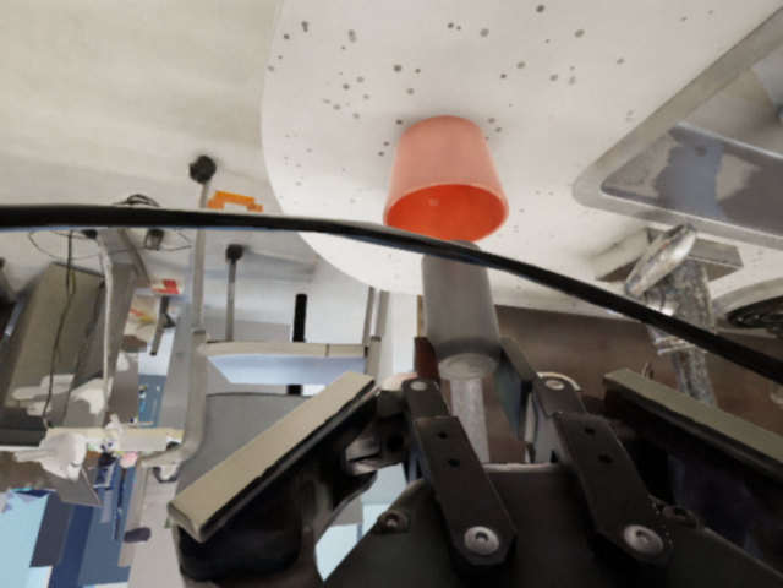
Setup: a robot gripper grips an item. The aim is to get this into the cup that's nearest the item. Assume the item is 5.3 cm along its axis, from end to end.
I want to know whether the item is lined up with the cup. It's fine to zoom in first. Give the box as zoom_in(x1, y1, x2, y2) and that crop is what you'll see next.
zoom_in(290, 160, 590, 460)
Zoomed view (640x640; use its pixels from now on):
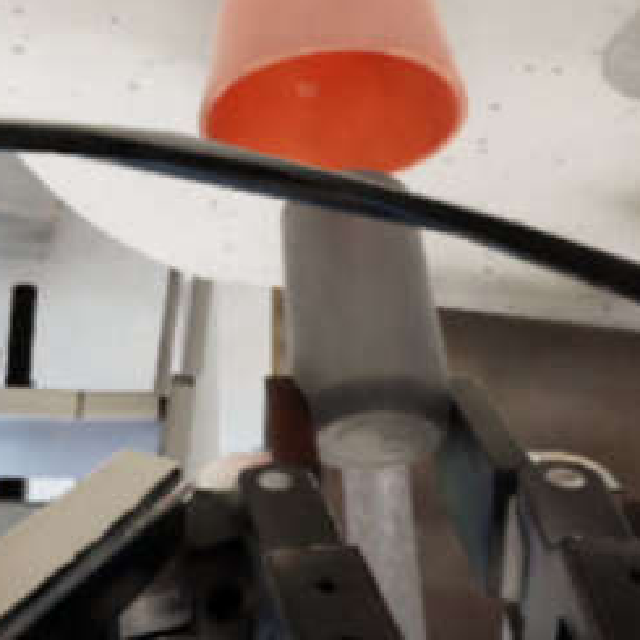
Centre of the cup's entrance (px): (331, 127)
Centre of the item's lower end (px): (346, 209)
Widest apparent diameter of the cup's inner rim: 252 px
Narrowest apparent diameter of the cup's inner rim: 132 px
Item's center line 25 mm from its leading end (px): (359, 308)
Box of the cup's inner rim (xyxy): [207, 52, 458, 185]
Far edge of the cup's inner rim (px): (335, 185)
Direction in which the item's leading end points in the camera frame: [-0.01, -0.80, 0.60]
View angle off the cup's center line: 59 degrees
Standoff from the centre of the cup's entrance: 20.4 mm
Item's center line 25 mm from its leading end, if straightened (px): (354, 324)
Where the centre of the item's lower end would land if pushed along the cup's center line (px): (340, 124)

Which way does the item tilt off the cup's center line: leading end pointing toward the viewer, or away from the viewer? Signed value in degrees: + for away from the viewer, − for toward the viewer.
15

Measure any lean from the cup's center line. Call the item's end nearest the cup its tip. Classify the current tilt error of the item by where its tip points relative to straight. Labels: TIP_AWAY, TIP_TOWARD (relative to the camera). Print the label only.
TIP_AWAY

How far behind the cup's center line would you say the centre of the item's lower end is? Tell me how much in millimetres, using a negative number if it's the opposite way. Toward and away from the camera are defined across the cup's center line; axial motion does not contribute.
-0.8

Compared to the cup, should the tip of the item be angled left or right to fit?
Right.

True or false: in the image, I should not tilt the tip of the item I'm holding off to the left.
True
